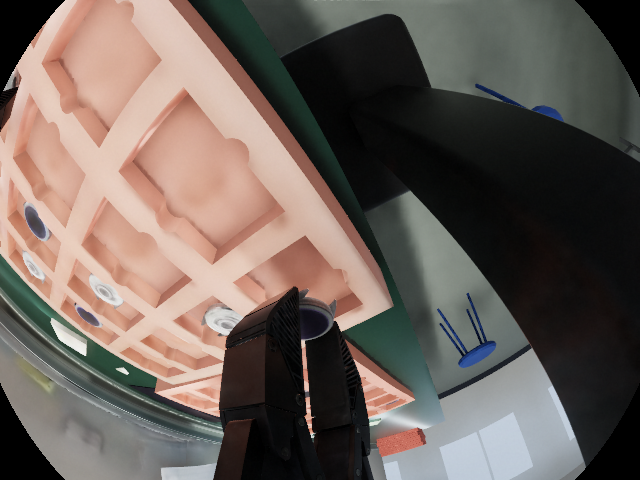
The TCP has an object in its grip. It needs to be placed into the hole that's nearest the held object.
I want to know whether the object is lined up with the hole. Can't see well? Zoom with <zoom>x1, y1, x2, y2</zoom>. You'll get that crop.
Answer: <zoom>180, 170, 410, 400</zoom>
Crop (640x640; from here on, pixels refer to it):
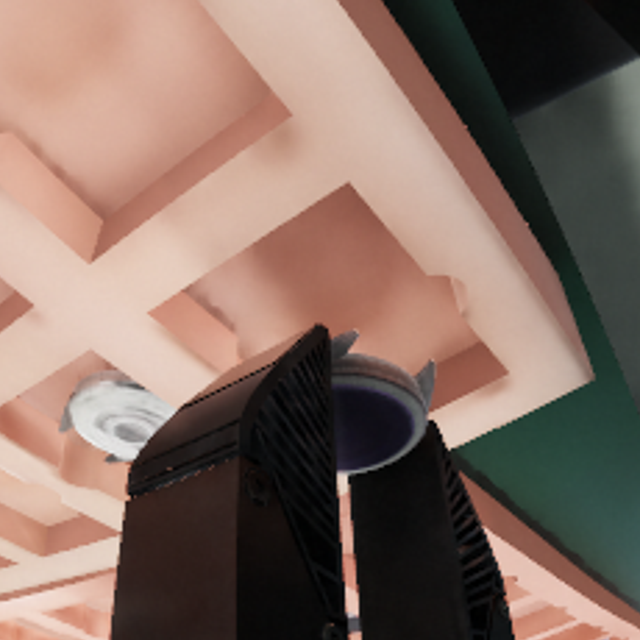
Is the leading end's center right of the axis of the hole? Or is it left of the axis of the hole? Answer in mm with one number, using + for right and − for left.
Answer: -2.6
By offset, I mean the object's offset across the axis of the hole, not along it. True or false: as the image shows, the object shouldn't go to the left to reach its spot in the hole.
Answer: True
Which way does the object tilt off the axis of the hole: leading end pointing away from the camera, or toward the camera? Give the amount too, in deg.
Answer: Away, 1 degree
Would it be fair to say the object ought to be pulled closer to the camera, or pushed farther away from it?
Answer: pulled
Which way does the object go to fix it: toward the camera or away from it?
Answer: Toward the camera, 1.7 mm.
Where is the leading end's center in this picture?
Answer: [334, 398]
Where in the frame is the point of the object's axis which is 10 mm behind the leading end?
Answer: [337, 433]
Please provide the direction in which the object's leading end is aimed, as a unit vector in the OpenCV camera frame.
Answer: [-0.11, -0.58, 0.81]
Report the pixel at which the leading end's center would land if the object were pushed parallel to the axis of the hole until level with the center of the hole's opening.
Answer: [331, 353]
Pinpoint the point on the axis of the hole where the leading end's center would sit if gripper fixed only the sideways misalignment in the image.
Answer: [345, 393]
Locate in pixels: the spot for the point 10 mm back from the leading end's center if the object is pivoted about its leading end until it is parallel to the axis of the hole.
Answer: [337, 433]
